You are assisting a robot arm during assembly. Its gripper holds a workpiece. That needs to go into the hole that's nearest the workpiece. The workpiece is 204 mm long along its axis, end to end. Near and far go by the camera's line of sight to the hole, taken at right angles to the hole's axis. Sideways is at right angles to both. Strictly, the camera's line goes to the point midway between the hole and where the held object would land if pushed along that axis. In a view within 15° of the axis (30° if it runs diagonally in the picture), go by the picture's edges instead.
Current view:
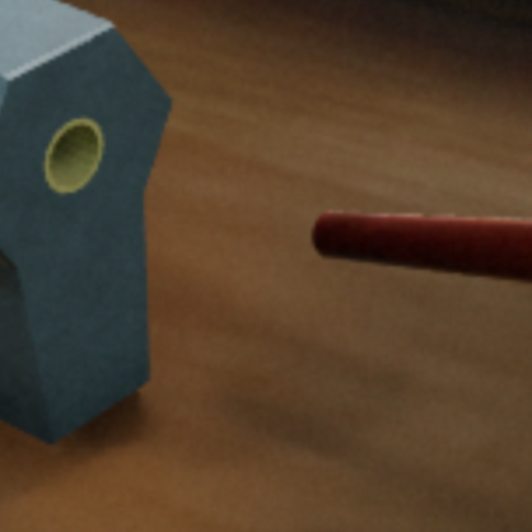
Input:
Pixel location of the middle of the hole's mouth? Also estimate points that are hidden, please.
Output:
(74, 155)

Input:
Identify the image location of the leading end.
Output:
(321, 234)

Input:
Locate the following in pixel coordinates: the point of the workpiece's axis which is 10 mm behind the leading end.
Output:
(411, 242)

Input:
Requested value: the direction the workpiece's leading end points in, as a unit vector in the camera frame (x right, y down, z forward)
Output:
[-0.77, 0.02, 0.63]

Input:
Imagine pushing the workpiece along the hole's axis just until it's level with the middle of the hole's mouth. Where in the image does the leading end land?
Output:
(136, 154)

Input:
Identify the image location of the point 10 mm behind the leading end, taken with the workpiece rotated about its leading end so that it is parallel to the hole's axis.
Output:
(419, 276)

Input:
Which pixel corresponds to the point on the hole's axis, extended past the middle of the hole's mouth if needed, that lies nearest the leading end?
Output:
(261, 238)

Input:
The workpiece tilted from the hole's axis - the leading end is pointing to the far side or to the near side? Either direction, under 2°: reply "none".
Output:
Far side

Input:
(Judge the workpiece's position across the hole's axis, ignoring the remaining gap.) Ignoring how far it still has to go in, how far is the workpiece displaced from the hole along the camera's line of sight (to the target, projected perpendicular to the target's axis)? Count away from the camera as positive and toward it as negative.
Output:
+7 mm

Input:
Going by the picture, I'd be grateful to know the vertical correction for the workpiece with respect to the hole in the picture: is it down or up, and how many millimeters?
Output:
Down, 2 mm

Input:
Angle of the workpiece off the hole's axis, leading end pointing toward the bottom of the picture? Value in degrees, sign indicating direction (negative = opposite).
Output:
12

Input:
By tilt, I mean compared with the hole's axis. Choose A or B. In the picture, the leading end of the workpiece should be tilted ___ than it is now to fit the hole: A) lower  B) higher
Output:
B
